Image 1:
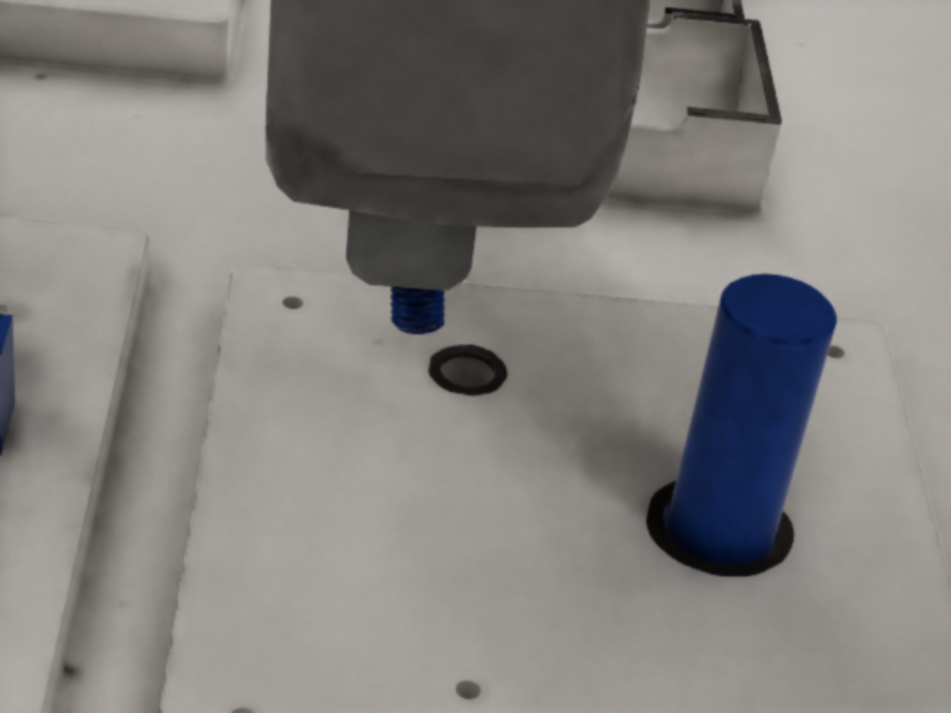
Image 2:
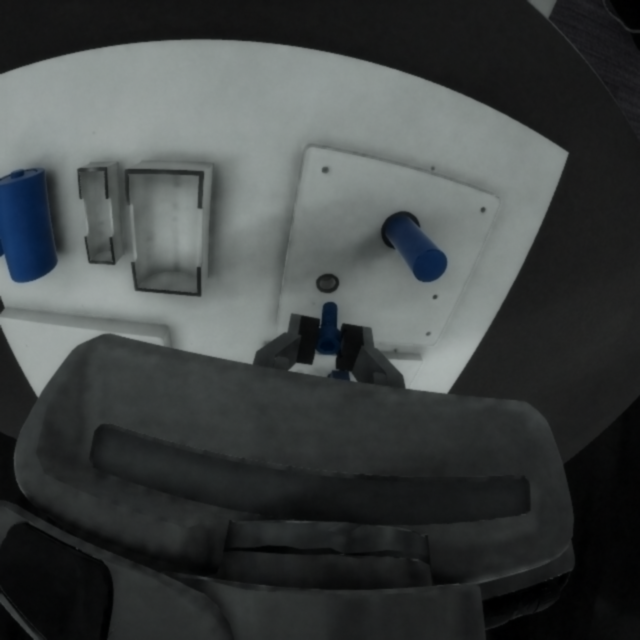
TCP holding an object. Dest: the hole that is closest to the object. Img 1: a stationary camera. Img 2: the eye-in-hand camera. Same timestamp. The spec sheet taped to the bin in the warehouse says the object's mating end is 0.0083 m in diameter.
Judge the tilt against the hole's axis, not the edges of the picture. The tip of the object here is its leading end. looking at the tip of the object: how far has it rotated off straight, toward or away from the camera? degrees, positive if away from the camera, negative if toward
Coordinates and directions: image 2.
-3.6°
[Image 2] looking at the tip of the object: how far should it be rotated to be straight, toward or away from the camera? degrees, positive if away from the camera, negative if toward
+3.6°
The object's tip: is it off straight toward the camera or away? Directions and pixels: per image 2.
Toward, by 3.6°.
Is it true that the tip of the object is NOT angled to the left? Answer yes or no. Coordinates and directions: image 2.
yes
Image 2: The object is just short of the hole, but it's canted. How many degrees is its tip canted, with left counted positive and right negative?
-9.9°
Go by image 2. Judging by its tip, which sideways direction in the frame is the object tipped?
Right
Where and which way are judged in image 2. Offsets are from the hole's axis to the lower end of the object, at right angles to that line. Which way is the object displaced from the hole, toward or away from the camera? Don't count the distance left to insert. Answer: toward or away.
away
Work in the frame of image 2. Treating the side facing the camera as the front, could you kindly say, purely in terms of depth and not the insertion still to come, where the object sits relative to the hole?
Behind it
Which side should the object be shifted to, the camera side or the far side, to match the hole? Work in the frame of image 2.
The camera side, 9.0 mm.
